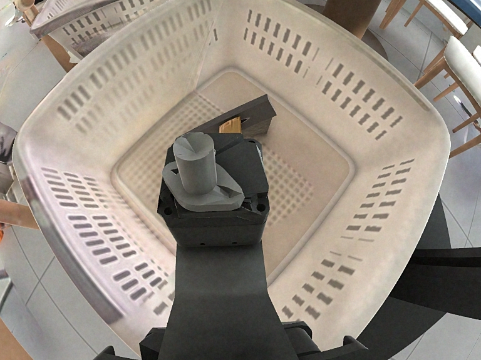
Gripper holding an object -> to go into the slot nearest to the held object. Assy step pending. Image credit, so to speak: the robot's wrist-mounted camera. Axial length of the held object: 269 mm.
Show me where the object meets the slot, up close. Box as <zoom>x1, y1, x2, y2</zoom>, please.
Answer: <zoom>180, 60, 280, 160</zoom>
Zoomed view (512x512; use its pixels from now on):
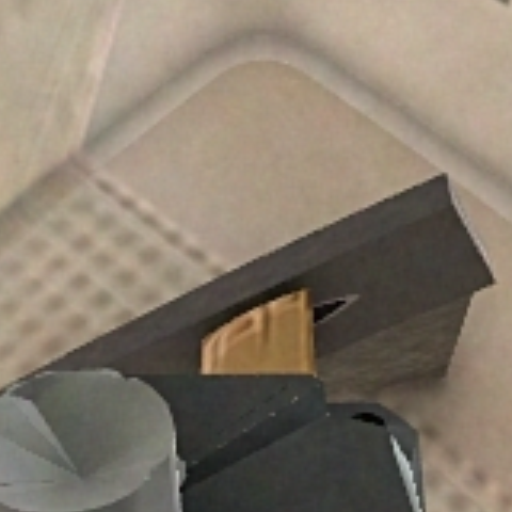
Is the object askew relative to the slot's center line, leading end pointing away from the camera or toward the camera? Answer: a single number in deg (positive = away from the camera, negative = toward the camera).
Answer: 2
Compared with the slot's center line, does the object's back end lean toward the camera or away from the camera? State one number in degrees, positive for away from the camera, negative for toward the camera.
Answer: -2
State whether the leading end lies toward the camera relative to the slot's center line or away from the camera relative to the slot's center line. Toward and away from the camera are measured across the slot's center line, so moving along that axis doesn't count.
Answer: toward
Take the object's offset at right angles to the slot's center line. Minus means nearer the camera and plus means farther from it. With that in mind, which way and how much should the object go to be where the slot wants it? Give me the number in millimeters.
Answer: +6 mm
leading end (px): (255, 313)
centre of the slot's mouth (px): (290, 325)
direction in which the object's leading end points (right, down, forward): [-0.03, -0.77, 0.64]
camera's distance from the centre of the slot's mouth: 30.8 cm
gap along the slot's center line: 3 mm
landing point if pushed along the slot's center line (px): (256, 307)
